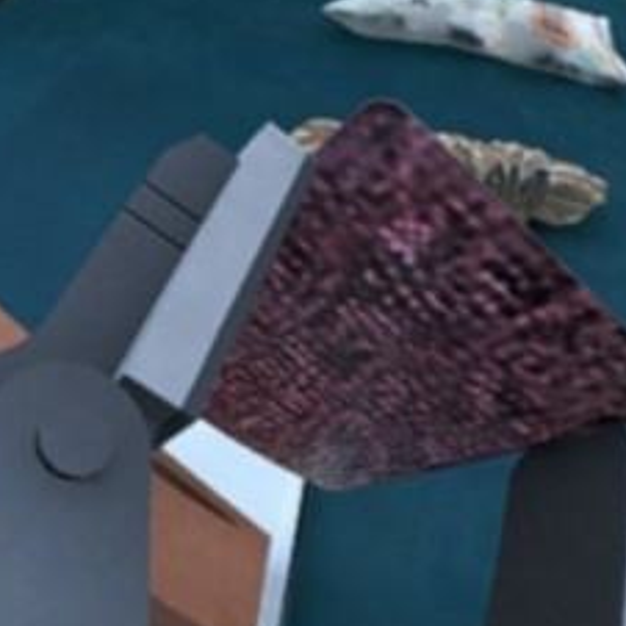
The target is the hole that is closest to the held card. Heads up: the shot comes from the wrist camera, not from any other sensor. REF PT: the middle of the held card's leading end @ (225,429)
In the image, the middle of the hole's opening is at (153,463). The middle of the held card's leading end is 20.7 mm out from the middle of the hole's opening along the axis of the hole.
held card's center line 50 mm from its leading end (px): (372,364)
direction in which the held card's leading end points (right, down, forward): [-0.49, 0.25, 0.83]
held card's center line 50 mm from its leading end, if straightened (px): (439,326)
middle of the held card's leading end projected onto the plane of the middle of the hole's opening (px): (157,461)
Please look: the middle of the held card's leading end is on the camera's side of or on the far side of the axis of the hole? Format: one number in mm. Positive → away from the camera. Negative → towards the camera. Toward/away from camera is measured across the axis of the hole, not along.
2
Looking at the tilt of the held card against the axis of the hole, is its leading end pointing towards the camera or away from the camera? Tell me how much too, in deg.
away, 26°
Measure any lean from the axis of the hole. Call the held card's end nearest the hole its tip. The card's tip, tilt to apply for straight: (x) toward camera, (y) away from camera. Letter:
x
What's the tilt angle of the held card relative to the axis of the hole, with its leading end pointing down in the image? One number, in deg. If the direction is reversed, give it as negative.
-1
